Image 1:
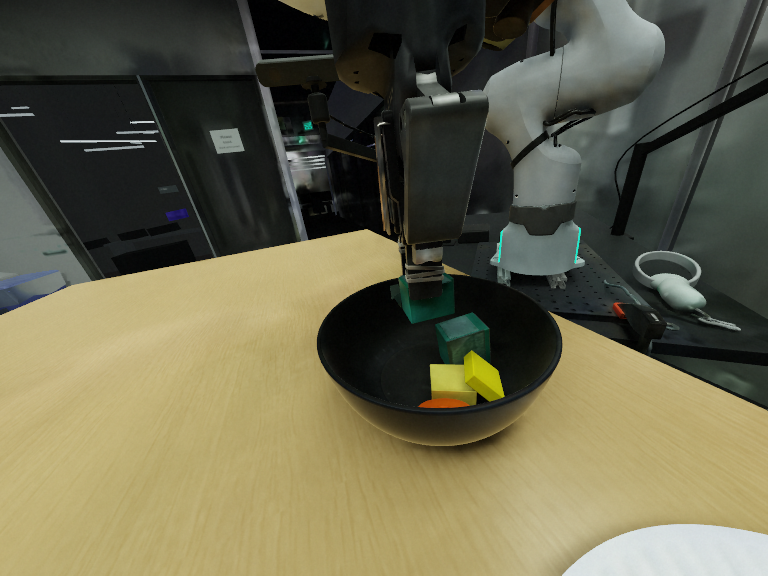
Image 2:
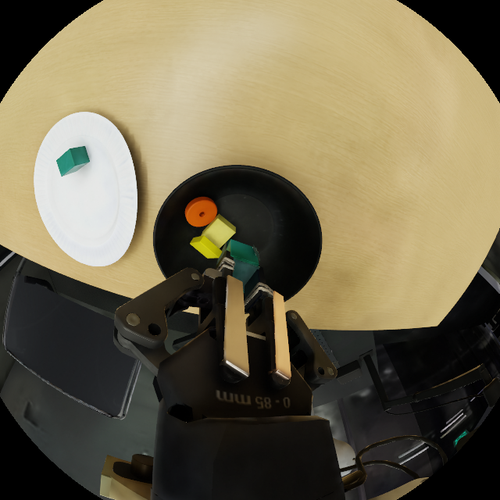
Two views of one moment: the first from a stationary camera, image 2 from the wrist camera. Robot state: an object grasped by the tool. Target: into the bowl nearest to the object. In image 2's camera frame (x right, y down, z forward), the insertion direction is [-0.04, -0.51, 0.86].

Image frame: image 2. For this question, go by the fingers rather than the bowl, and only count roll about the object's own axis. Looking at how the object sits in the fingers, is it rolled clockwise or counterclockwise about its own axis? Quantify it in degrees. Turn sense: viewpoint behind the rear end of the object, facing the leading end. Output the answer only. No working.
7° counterclockwise
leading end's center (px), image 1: x=426, y=311
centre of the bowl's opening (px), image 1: x=427, y=314
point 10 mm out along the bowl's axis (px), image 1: x=426, y=303
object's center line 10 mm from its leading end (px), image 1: x=425, y=300
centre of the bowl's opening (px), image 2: x=237, y=255
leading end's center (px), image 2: x=237, y=257
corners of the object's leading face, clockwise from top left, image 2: x=231, y=237, x=257, y=247, x=242, y=274, x=218, y=266
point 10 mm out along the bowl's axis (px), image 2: x=237, y=261
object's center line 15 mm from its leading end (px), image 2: x=237, y=266
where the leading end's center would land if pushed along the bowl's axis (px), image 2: x=237, y=255
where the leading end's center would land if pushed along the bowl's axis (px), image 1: x=426, y=314
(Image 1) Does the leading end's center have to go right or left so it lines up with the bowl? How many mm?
0.2 mm right
